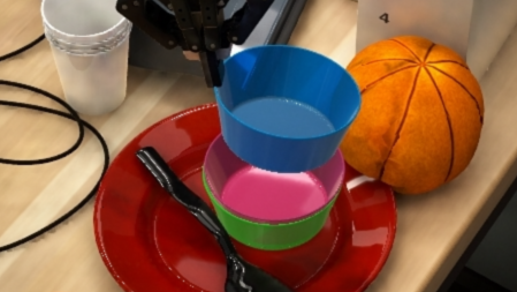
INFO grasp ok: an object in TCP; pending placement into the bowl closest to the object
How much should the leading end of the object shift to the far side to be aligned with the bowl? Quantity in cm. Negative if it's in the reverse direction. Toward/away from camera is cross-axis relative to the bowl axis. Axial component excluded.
1.09
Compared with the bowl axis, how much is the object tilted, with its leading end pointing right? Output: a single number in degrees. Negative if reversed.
-7
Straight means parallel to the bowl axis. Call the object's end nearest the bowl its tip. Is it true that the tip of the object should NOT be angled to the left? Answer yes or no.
yes
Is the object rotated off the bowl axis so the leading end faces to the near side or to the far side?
near side
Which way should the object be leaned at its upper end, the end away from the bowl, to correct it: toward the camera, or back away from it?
Toward the camera
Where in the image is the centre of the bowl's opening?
(274, 166)
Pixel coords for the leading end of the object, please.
(279, 136)
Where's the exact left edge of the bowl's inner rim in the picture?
(206, 166)
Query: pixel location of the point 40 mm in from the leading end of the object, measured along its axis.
(286, 98)
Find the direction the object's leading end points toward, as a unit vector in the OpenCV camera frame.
[-0.11, 0.77, 0.63]
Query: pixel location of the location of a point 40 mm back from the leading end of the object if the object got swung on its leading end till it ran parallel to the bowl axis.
(279, 102)
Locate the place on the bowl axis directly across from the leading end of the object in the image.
(274, 126)
